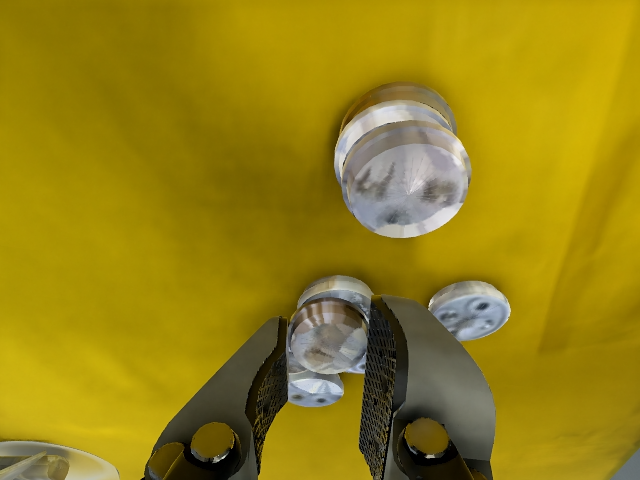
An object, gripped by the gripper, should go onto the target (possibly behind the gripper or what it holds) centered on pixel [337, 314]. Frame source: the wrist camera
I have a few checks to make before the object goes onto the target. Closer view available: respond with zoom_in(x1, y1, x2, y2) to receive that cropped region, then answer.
zoom_in(200, 220, 390, 410)
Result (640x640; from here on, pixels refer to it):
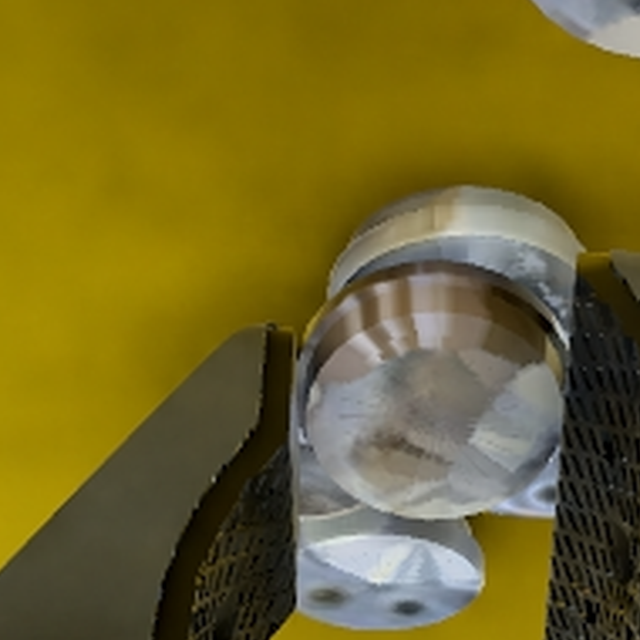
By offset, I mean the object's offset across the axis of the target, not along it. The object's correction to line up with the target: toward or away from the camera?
Toward
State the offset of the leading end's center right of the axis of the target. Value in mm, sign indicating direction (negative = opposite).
-3.0
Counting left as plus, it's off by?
3.0 mm
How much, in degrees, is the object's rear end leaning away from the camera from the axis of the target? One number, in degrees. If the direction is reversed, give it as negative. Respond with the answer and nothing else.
-19
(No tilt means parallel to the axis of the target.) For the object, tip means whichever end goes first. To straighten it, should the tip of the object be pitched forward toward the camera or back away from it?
The tip should be pitched forward toward the camera.
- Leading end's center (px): [433, 374]
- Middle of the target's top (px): [464, 319]
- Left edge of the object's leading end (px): [294, 379]
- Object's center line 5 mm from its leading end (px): [434, 408]
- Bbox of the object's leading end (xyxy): [294, 255, 571, 483]
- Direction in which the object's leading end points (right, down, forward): [-0.01, -0.41, 0.91]
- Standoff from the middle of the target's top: 4.1 mm
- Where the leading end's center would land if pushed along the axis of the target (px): [432, 338]
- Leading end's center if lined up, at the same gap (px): [465, 355]
